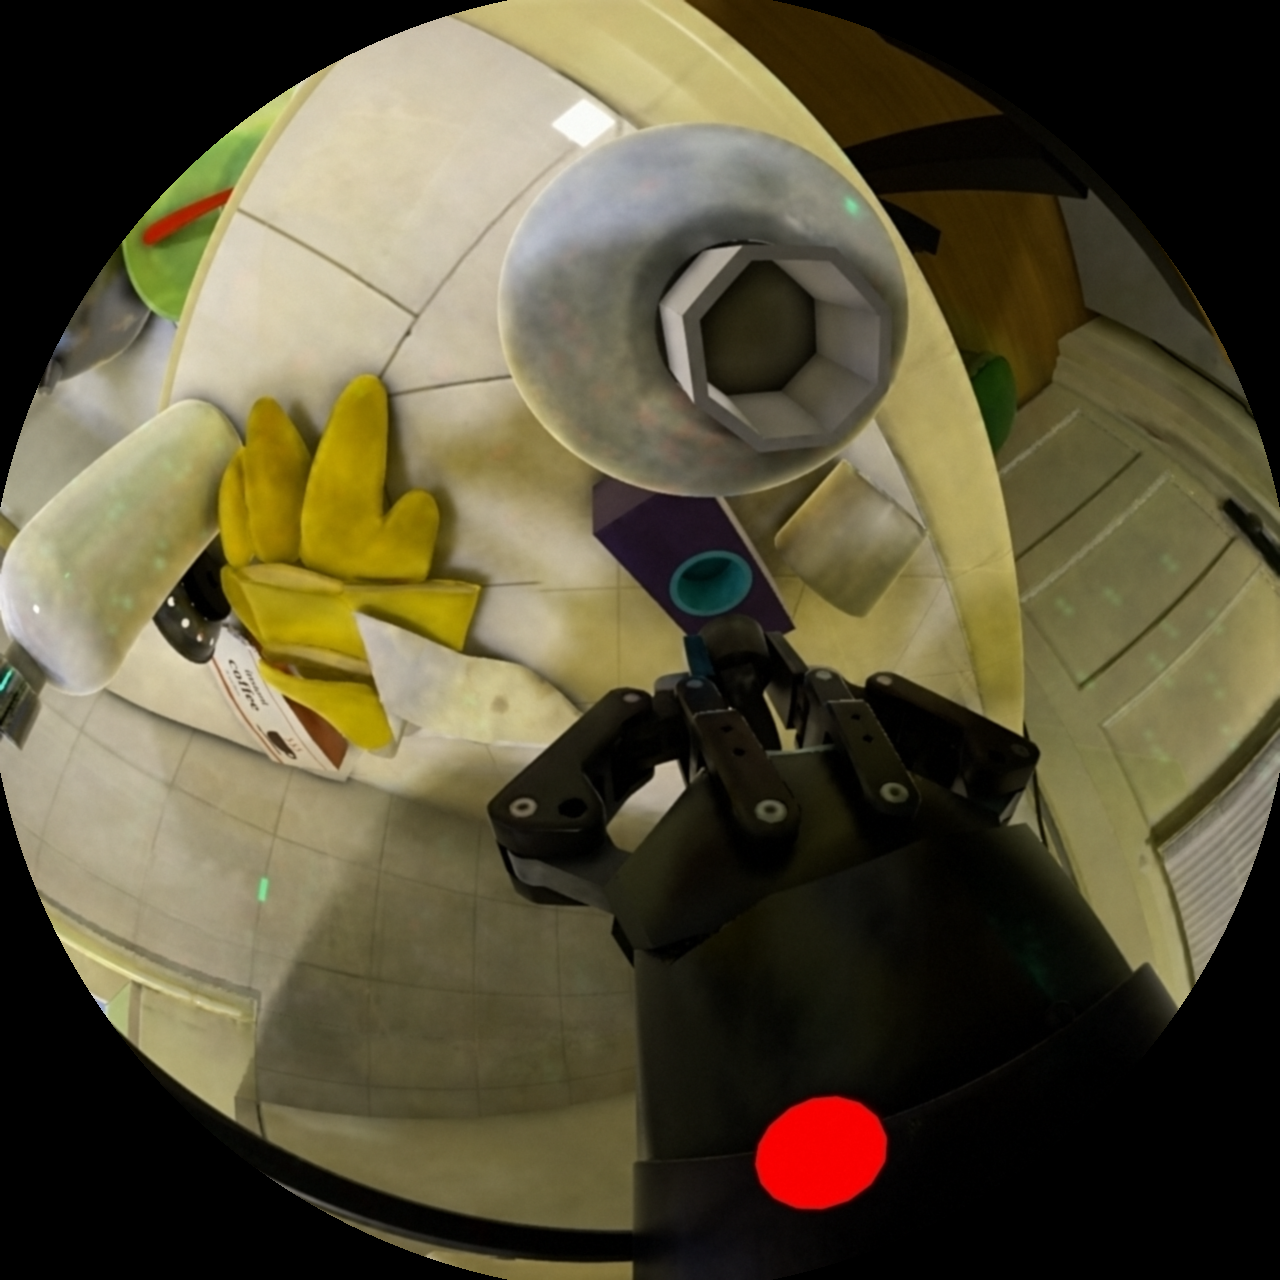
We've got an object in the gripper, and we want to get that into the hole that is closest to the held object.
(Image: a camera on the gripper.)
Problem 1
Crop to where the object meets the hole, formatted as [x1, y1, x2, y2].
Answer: [550, 490, 810, 750]
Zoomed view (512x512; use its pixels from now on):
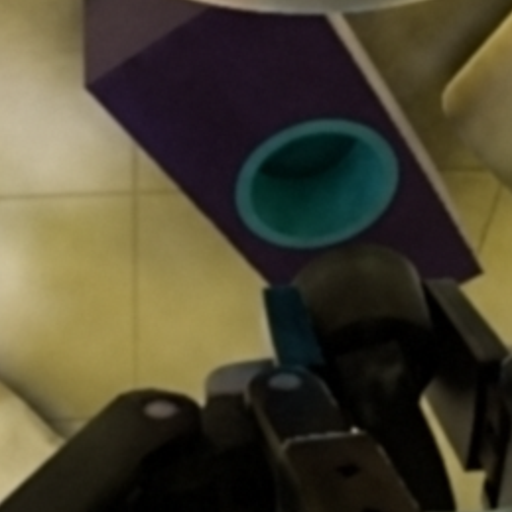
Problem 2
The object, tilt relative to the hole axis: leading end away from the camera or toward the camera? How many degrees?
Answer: away, 7°
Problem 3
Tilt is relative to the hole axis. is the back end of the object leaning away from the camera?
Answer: no
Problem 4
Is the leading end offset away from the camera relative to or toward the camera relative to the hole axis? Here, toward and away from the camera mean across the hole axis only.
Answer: away
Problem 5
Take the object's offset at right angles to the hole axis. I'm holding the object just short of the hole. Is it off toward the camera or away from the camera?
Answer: It's off away from the camera.
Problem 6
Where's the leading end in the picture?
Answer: (352, 296)
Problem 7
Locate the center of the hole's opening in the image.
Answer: (318, 187)
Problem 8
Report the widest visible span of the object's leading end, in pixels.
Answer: 135 px
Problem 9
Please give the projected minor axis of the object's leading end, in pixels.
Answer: 99 px
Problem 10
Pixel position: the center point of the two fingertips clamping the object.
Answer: (353, 332)
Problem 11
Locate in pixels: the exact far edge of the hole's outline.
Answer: (332, 234)
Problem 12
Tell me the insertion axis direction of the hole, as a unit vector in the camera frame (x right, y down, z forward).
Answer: [-0.09, -0.72, 0.68]
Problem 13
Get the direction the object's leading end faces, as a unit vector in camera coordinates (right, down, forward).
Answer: [-0.03, -0.65, 0.76]
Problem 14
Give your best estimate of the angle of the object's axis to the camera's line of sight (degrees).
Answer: 42°
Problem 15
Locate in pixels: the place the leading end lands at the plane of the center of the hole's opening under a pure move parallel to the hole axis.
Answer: (324, 203)
